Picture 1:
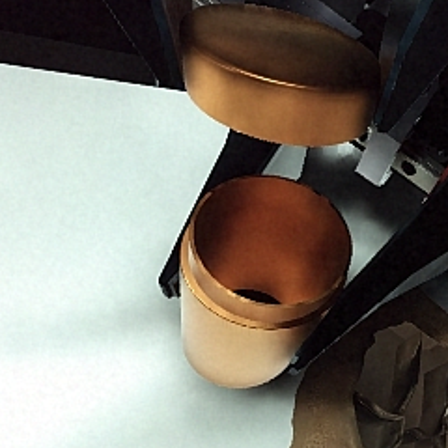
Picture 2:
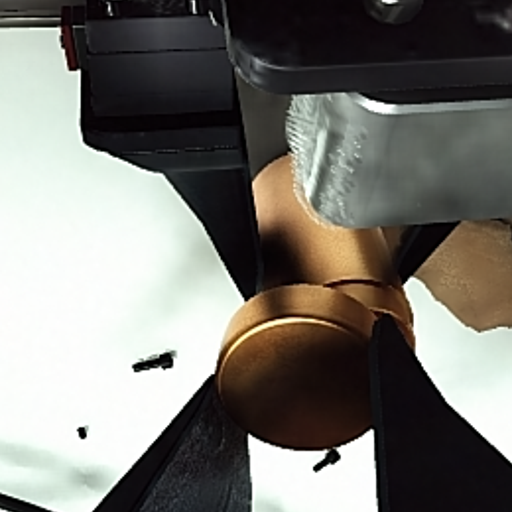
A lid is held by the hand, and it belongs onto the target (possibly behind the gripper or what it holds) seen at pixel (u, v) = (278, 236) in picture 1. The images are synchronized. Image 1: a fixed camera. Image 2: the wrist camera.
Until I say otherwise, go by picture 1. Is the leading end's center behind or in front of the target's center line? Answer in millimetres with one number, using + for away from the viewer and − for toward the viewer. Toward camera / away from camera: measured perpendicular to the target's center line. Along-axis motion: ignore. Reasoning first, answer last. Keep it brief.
Picture 1: leading end at (286, 97), target at (278, 236)
Picture 2: leading end at (305, 355), target at (350, 357)
Let g be the gap along the axis, d the offset away from picture 1's camera, and s the offset to the right in picture 1
s ≈ -5.5 mm
In picture 1 it looks 25.9 mm out along the axis: 0.54 g + 0.84 d + 0.05 s = 25.9
In picture 2 it looks -2.7 mm out along the axis: 0.74 g - 0.67 d - 0.09 s = -2.7
Solving: g = 15.1 mm, d = 21.5 mm
=> +21.5
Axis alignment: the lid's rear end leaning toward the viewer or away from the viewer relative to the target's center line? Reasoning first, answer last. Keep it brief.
If it were straight, the lid would be seen about 50° from end-on
It's seen about 64° from end-on
Its rear end leans 64 - 50 = 14° away from the viewer, so its leading end points toward the viewer
=> Away
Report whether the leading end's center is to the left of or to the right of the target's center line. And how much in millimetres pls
5.5 mm left
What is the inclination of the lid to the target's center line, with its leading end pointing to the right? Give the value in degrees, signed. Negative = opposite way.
+9
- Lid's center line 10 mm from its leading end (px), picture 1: (290, 43)
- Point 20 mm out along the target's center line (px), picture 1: (300, 173)
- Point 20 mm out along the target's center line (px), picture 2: (370, 425)
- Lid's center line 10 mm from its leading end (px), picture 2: (302, 388)
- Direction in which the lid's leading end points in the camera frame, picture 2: [0.08, -0.60, 0.80]
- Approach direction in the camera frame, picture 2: [-0.15, -0.70, 0.70]
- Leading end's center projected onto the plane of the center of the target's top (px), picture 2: (293, 304)
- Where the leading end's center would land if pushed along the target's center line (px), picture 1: (273, 150)
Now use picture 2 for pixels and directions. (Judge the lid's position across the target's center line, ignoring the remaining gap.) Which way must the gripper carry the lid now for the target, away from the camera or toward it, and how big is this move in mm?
Away from the camera, 20.2 mm.
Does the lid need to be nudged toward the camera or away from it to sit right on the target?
Away from it
